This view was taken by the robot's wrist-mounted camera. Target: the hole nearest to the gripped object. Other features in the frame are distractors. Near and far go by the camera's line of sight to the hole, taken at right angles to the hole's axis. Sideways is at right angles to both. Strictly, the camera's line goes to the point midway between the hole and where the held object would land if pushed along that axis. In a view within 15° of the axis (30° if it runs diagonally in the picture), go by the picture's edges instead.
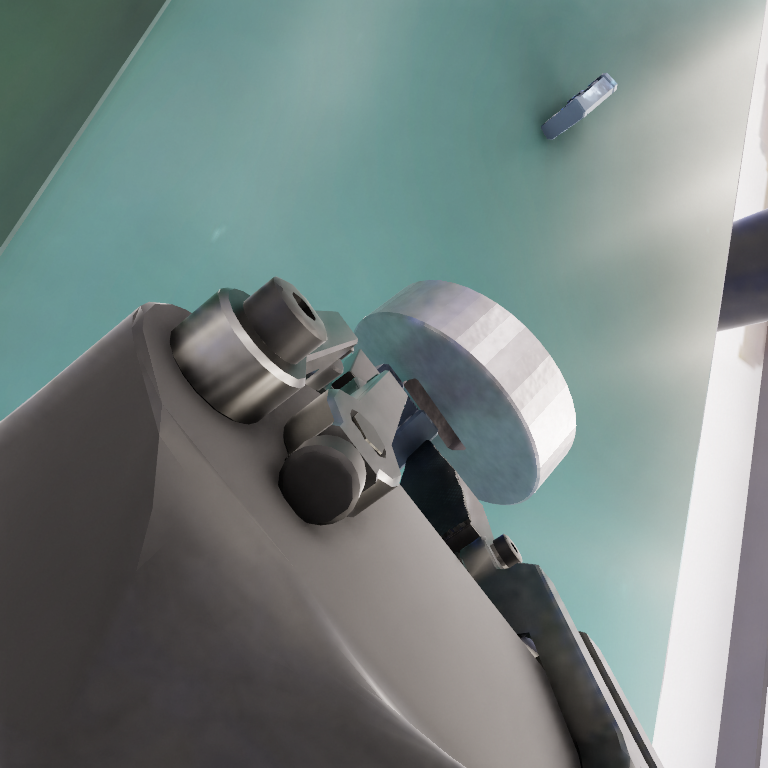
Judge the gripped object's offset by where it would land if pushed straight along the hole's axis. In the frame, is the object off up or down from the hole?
up
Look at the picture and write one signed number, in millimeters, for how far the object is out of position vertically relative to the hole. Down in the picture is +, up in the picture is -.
-10 mm
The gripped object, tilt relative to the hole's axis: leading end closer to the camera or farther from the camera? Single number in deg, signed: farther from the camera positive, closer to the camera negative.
-7
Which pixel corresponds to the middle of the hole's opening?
(433, 415)
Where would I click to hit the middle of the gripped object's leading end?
(409, 397)
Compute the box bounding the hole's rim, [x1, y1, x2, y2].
[401, 377, 467, 450]
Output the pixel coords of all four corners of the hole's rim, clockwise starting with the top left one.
(401, 382), (416, 377), (467, 450), (449, 450)
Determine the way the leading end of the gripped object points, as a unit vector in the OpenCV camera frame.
[0.72, -0.62, 0.31]
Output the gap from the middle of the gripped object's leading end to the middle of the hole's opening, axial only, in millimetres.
4 mm
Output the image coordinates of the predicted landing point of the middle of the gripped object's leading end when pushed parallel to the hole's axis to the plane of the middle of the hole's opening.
(416, 390)
